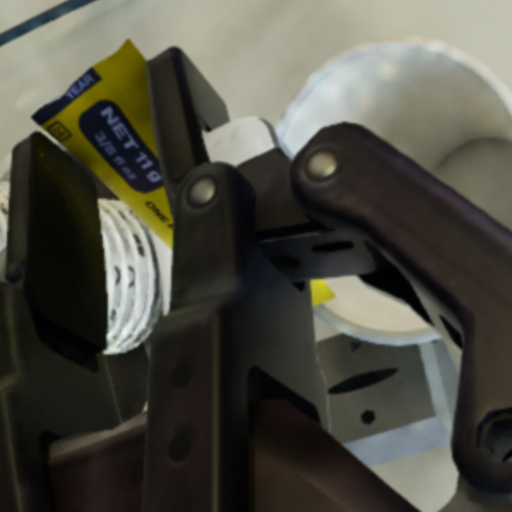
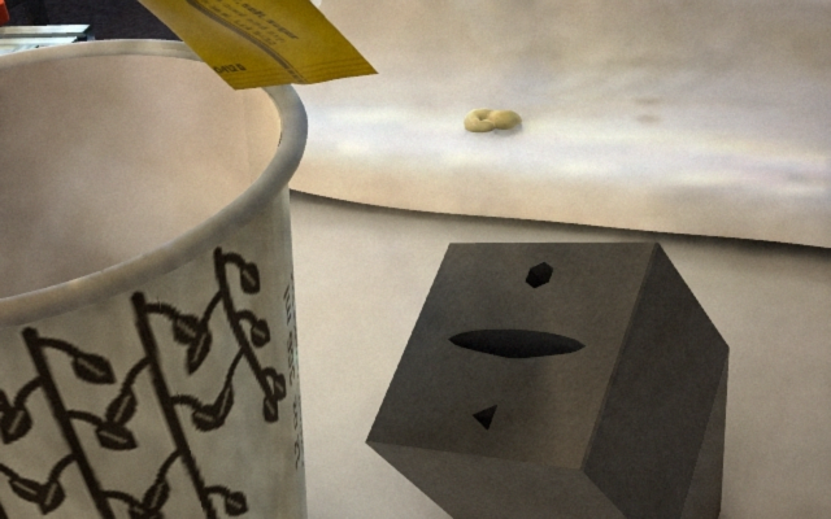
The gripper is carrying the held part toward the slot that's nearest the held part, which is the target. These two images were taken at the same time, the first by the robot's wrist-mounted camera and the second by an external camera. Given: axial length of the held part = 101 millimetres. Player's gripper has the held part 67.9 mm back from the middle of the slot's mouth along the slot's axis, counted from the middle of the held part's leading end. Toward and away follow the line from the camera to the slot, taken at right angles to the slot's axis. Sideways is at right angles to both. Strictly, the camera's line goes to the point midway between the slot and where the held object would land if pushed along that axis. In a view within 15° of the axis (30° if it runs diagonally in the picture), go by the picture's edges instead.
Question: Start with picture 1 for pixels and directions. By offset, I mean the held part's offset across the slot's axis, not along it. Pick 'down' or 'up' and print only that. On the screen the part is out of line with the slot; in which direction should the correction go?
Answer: up

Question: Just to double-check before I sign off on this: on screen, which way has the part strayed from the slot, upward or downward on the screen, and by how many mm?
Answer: Downward, 3.5 mm

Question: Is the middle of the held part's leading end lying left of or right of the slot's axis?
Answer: right

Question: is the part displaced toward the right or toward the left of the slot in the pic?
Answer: toward the right

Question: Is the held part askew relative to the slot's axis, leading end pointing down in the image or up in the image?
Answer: down

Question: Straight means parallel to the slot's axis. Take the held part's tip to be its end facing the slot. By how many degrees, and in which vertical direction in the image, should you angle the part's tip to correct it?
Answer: 4.4° up

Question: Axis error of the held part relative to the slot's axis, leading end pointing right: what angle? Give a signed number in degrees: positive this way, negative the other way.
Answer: +0.7

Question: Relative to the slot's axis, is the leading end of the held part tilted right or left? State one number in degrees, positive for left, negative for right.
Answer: -0.7
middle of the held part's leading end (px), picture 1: (291, 313)
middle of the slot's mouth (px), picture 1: (361, 380)
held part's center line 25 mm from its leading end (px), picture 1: (252, 269)
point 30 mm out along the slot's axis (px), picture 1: (333, 351)
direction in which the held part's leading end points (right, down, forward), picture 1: [0.56, 0.58, 0.60]
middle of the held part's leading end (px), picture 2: (302, 83)
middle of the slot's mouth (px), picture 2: (513, 343)
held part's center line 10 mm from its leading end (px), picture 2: (260, 41)
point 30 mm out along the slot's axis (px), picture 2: (429, 249)
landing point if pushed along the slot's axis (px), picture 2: (515, 327)
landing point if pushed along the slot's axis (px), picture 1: (365, 388)
